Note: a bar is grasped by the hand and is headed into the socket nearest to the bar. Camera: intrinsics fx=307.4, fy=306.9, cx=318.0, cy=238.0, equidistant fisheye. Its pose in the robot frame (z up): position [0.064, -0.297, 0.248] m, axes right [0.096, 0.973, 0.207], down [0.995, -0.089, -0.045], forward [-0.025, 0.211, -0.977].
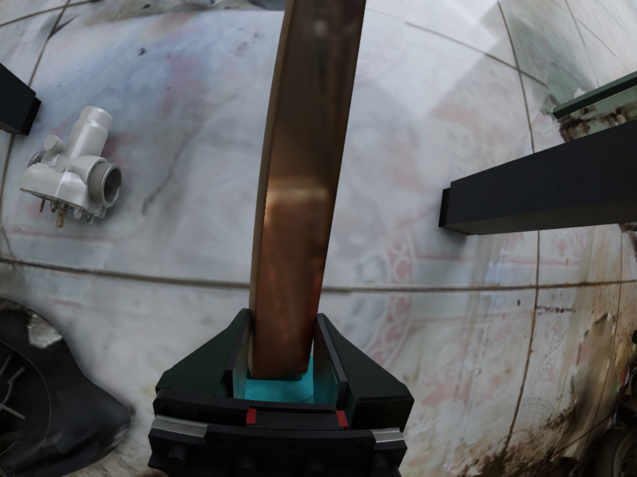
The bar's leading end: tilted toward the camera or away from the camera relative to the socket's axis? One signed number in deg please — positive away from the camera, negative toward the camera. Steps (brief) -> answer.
Leading end at (276,364)
50 mm back along its center line: (284,297)
If it were straight, that would be at (283,295)
The difference has a component of 1.0 px toward the camera
At about 0.81 px/mm, that's 1.0 / 0.81 = 1.2 mm
Its rear end leans asin(1.2 / 50) = 1° that way, so its leading end points away from the camera
Answer: 1
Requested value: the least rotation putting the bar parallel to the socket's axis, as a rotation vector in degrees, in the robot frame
[0, -1, 0]
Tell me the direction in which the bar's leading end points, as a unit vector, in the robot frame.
[0.92, -0.16, -0.36]
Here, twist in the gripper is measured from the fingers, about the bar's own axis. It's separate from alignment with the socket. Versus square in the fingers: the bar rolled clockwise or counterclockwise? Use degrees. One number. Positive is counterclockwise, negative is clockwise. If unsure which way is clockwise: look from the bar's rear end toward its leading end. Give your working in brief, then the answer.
Across its leading end, its midline runs from (248,367) to (303,361)
Square in the fingers, that would run from (248,362) to (305,366)
So it's rolled about 15° counterclockwise
Answer: 15
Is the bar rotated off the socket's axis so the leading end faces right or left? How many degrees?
0°
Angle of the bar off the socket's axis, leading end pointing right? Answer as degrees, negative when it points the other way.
0
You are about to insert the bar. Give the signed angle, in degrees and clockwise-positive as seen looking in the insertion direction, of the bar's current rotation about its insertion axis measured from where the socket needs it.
-12°
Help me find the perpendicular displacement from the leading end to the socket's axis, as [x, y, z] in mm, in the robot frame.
[-0.4, -2.7, 0.3]
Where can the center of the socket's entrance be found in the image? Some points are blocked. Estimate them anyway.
(272,368)
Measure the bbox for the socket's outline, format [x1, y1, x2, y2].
[242, 355, 302, 381]
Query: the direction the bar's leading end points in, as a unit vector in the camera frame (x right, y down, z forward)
[-0.14, 0.95, 0.29]
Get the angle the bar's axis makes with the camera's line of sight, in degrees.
49
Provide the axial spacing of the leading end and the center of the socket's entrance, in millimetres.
3.2
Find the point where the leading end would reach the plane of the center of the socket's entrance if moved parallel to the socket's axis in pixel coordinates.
(276,368)
